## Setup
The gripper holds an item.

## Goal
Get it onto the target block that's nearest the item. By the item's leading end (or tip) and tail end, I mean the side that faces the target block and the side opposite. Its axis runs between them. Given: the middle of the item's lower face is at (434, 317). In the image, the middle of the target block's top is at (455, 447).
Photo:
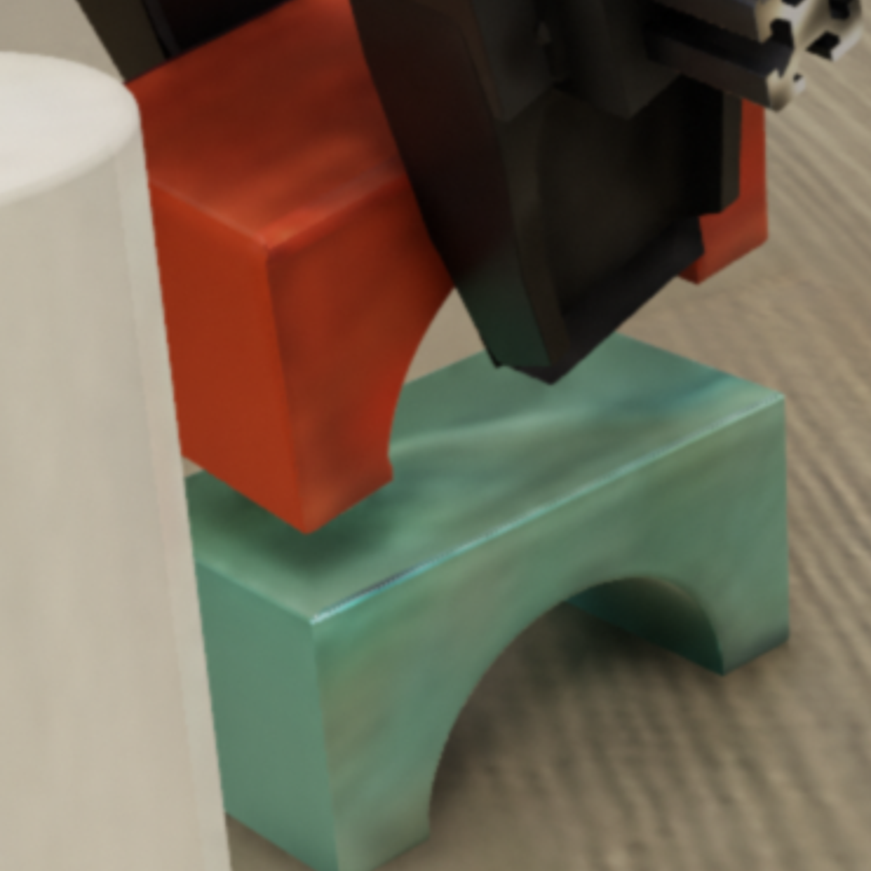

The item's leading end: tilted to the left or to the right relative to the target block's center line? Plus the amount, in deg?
0.7° right
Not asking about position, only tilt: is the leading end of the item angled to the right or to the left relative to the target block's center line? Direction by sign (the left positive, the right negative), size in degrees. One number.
-0.7
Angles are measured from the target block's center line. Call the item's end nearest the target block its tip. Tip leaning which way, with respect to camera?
Away from the camera.
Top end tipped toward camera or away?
toward
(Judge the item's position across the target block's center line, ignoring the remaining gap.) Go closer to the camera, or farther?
Closer.
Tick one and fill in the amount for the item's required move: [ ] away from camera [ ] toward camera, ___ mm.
Toward camera, 3.2 mm
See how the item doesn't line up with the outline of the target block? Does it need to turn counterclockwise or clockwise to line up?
clockwise
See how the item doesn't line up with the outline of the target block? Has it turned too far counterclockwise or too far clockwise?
counterclockwise
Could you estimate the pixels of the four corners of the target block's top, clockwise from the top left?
(103, 507), (570, 309), (793, 389), (312, 620)
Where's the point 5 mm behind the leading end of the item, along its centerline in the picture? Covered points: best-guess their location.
(430, 272)
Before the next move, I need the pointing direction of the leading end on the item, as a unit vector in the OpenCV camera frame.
[0.10, 0.78, 0.62]
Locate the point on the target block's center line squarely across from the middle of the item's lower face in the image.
(448, 330)
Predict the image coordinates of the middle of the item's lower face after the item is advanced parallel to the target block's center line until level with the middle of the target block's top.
(442, 433)
